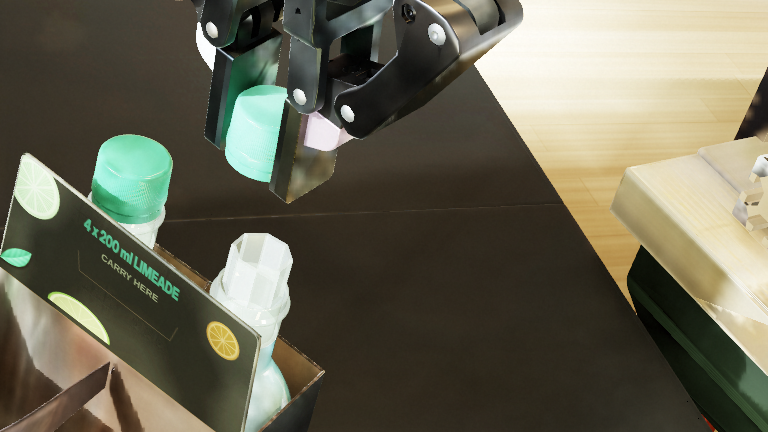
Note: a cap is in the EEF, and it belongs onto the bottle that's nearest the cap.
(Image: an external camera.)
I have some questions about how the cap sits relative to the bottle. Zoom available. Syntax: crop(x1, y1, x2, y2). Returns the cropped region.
crop(110, 50, 380, 320)
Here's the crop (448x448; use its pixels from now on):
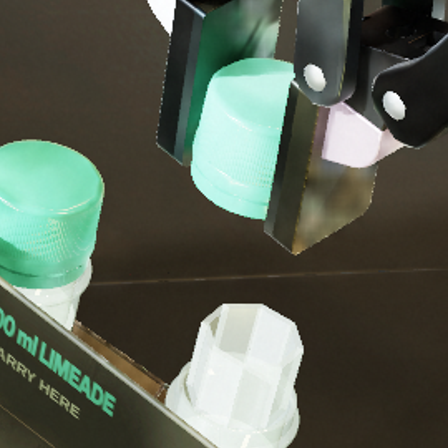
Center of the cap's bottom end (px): [255, 179]
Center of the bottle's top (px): [252, 335]
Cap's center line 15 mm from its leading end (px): [271, 115]
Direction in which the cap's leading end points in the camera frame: [-0.23, 0.77, 0.59]
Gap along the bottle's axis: 32.8 mm
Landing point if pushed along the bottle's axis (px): [221, 311]
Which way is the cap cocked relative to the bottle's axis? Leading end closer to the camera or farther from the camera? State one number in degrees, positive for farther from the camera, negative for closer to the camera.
-1
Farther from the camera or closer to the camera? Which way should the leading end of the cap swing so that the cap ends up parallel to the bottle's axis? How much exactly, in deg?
Farther, 1 deg
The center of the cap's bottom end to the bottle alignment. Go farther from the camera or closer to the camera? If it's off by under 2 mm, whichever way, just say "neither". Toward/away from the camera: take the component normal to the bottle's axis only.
Closer
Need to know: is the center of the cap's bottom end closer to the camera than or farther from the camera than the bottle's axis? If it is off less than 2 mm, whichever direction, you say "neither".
Farther
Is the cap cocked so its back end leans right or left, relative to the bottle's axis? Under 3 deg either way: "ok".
ok
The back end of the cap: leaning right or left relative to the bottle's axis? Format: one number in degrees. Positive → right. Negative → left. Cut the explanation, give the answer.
-1
